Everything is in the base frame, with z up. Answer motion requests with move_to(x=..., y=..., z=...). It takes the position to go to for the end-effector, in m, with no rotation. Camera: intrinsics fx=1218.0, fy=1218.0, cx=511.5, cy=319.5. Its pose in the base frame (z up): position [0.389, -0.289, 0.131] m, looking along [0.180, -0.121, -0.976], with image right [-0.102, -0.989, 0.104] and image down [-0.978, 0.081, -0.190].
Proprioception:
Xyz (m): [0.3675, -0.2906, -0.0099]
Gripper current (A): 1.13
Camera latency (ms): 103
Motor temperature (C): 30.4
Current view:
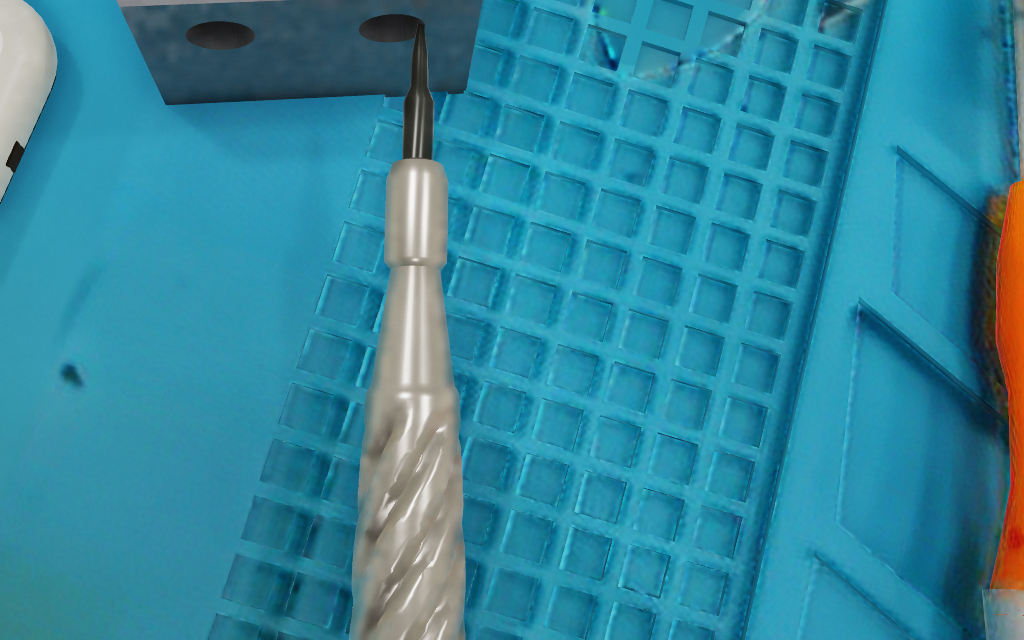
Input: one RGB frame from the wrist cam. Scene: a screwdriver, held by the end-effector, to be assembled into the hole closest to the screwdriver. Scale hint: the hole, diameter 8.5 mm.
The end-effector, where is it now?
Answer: [0.3675, -0.2906, -0.0099]

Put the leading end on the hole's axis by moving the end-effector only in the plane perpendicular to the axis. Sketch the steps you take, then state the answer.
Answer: Now at [0.3675, -0.2906, -0.0099]
Move by [0.0000, 0.0034, -0.0033]
x: 0.3675 + 0.0000 = 0.3675
y: -0.2906 + 0.0034 = -0.2872
z: -0.0099 - 0.0033 = -0.0132
Answer: move_to(x=0.3675, y=-0.2872, z=-0.0132)
